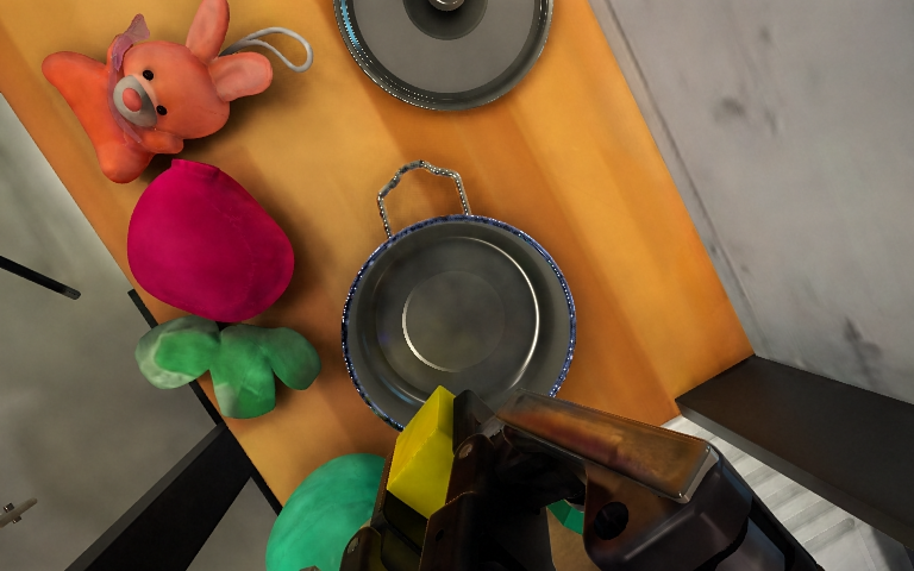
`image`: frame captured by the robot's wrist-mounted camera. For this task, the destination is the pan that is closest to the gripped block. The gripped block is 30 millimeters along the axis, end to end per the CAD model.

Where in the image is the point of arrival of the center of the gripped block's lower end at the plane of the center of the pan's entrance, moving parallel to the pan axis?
(444, 413)

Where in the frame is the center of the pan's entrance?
(461, 333)

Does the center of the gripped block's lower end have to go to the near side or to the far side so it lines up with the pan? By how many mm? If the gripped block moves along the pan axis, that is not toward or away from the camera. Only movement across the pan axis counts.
32 mm to the near side

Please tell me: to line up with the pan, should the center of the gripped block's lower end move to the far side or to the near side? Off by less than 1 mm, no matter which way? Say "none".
near side

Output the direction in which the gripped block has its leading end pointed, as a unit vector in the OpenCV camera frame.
[-0.06, -0.18, 0.98]

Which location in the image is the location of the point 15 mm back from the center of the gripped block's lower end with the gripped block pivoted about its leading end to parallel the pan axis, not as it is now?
(449, 450)

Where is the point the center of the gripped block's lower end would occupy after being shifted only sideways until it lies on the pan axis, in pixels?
(465, 344)

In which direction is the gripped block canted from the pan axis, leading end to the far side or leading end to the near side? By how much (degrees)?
4 degrees to the near side

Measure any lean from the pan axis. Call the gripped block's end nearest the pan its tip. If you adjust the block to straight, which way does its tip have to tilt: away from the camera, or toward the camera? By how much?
Away from the camera, 4 degrees

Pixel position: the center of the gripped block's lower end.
(446, 432)

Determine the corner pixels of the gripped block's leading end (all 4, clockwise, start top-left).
(439, 383), (498, 427), (453, 478), (395, 436)

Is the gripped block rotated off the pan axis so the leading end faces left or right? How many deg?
2 degrees right

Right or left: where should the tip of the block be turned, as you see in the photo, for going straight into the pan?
left

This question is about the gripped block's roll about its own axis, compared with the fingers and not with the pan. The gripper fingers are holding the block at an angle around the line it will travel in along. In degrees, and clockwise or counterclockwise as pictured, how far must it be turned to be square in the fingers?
8 degrees, clockwise

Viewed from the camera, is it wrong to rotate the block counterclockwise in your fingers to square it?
Yes
